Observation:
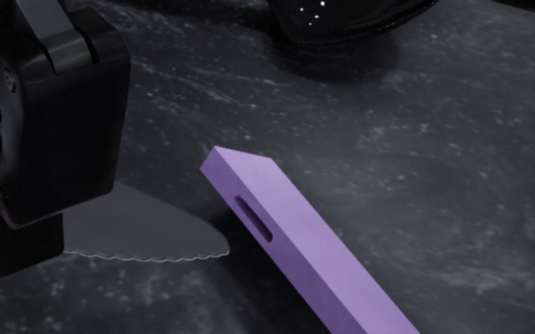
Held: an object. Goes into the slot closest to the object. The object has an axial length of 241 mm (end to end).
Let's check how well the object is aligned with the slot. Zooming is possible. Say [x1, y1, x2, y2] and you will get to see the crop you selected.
[30, 54, 310, 334]
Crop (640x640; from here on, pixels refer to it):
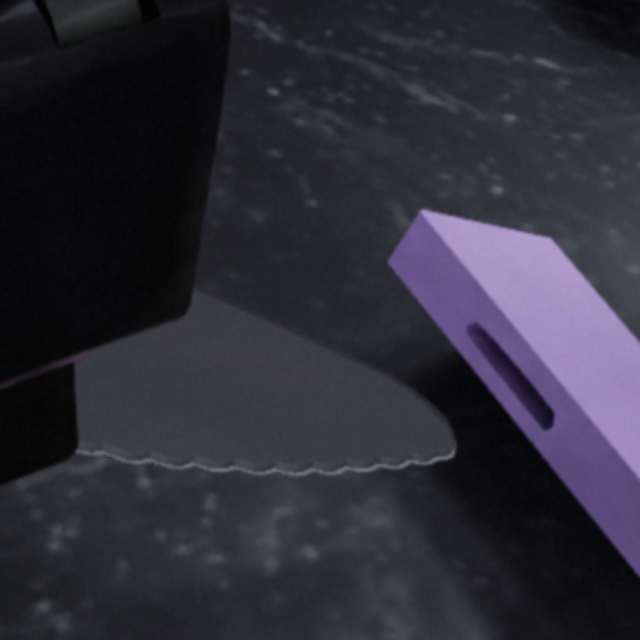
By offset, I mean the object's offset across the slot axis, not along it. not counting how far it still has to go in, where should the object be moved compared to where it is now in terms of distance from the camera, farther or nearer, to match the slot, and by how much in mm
nearer, 3 mm
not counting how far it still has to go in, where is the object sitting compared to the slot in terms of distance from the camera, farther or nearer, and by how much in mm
farther, 3 mm
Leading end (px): (447, 420)
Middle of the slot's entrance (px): (510, 373)
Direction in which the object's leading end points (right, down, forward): [0.68, 0.14, 0.72]
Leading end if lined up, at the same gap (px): (470, 366)
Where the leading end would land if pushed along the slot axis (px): (487, 426)
